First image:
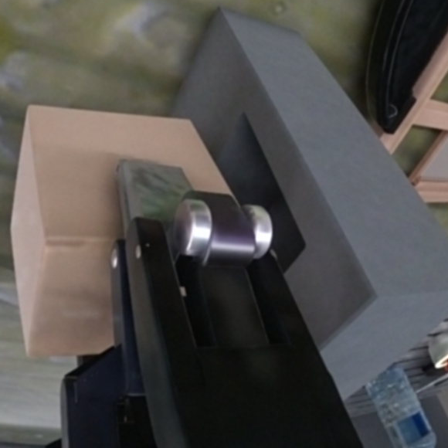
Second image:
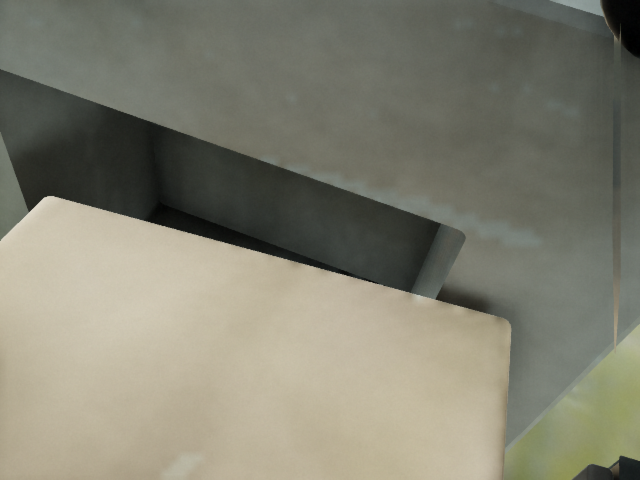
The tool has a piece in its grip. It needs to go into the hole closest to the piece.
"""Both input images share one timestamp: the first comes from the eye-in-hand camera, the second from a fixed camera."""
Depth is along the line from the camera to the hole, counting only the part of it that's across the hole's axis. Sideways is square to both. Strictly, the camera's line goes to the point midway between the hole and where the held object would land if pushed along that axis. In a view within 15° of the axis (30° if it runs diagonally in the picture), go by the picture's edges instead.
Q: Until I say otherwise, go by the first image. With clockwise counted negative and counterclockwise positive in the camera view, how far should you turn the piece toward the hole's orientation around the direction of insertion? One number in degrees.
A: -4°

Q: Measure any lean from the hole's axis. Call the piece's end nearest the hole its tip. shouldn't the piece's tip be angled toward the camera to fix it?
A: yes

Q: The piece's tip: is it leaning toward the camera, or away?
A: away

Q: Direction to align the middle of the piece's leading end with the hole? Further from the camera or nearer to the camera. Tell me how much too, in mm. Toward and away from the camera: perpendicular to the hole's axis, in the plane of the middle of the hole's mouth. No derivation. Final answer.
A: Nearer, 15 mm

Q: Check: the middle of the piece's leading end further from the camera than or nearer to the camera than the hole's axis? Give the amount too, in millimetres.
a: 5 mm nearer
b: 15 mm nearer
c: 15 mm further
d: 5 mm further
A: c

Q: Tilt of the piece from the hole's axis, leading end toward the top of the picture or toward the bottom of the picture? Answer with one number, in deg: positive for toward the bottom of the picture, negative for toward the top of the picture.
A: -7

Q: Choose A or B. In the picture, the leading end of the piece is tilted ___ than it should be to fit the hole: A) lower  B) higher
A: B
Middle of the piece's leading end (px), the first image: (192, 232)
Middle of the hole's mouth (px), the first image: (229, 233)
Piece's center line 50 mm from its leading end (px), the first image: (55, 233)
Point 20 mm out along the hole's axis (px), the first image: (175, 228)
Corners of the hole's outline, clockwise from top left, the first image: (243, 110), (306, 245), (214, 353), (180, 224)
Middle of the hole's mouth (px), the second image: (210, 291)
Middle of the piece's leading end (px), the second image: (259, 386)
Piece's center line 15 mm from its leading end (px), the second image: (223, 474)
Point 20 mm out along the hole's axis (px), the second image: (143, 404)
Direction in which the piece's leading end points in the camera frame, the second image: [0.27, -0.64, 0.72]
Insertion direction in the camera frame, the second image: [0.33, -0.70, 0.63]
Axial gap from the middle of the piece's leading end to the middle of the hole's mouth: 7 mm
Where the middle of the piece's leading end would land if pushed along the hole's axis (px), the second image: (276, 349)
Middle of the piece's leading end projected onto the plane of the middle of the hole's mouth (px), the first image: (209, 234)

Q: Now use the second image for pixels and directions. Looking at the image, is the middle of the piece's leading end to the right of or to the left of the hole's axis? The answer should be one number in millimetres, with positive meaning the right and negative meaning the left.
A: 14

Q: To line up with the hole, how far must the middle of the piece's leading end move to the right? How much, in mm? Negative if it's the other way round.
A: -14

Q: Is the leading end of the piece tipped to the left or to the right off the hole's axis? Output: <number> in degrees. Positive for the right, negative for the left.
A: -1

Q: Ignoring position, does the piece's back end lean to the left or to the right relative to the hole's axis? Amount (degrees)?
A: Right, 1 deg
